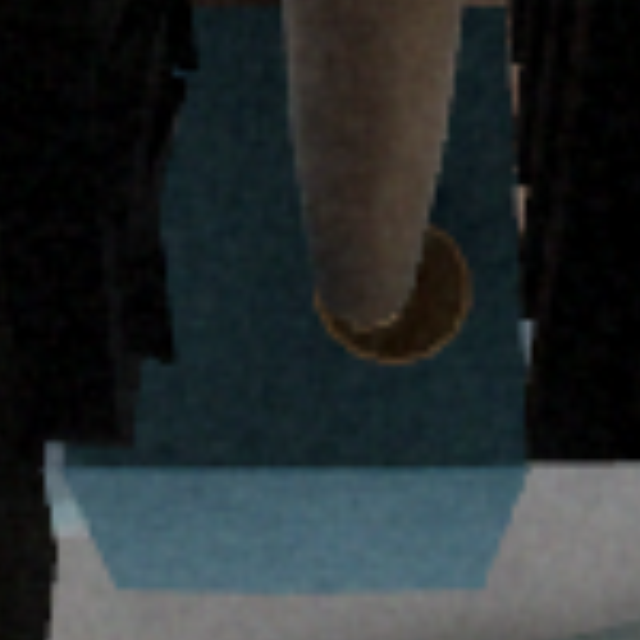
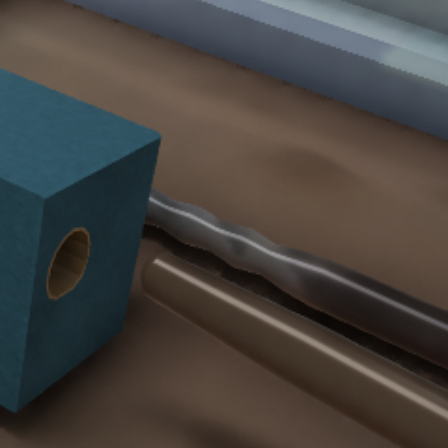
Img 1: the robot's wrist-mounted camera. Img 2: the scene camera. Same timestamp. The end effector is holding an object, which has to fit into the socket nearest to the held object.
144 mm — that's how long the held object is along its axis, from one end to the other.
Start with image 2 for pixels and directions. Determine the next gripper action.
Tilt the object's tail end 4° toward the top of the picture and 3° toward the viewer, pivoting on its leading end. Move the object 0.003 m toward the bottom of the picture. Then guide it straight in.
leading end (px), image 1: (362, 286)
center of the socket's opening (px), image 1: (390, 288)
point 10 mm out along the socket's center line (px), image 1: (395, 235)
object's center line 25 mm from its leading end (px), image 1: (369, 84)
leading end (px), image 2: (145, 268)
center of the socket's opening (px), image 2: (69, 263)
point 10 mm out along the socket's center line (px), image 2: (137, 295)
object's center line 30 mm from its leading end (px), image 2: (367, 389)
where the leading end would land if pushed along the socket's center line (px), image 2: (80, 238)
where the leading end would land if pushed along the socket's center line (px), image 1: (359, 332)

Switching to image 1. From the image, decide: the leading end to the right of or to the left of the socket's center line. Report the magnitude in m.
left, 0.002 m
